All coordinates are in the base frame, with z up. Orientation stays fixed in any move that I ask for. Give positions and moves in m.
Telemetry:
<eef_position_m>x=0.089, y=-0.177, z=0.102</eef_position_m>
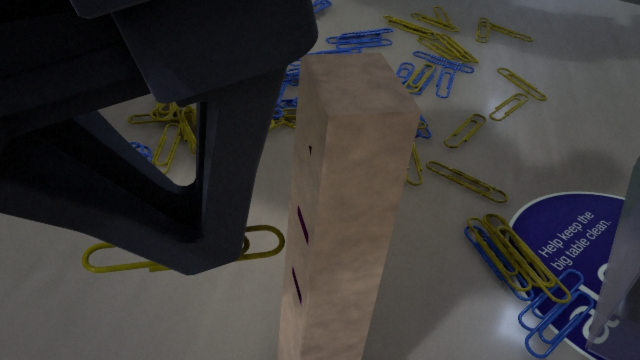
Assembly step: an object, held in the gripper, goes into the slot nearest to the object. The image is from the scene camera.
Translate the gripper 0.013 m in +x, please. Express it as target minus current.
x=0.013, y=0.000, z=0.000
